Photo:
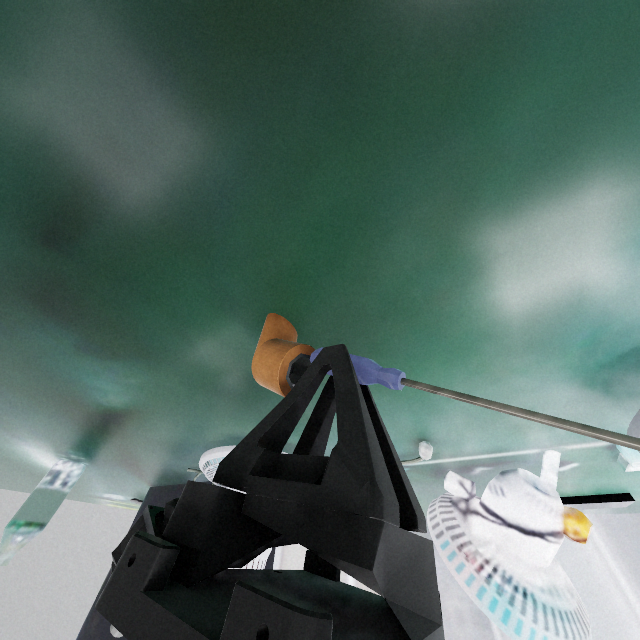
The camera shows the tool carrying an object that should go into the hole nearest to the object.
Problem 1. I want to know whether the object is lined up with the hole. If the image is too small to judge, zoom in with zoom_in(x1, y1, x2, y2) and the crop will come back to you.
zoom_in(270, 300, 400, 430)
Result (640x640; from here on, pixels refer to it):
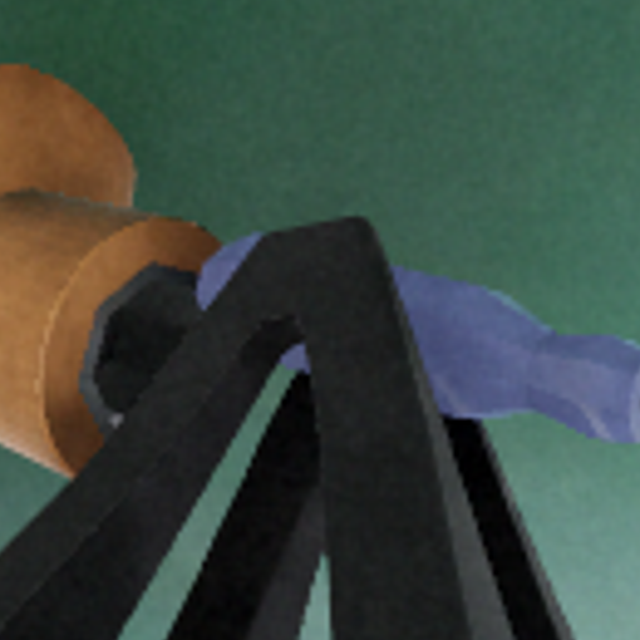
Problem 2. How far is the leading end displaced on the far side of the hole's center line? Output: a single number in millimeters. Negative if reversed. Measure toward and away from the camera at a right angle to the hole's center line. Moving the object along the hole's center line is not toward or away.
6.2
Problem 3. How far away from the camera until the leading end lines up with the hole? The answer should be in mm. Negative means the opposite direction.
-6.2
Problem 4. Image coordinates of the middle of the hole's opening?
[155, 355]
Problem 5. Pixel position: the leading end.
[223, 284]
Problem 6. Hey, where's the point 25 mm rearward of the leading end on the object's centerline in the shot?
[374, 325]
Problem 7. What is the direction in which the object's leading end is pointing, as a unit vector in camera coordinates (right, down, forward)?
[-0.72, -0.07, 0.69]
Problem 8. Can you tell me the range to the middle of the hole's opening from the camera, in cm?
14.7 cm
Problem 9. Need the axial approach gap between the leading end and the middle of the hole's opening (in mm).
2.0 mm
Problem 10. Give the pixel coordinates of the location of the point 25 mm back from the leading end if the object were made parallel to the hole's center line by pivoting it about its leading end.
[373, 324]
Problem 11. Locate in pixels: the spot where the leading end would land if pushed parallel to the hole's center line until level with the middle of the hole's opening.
[212, 282]
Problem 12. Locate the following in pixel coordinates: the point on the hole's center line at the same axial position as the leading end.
[165, 359]
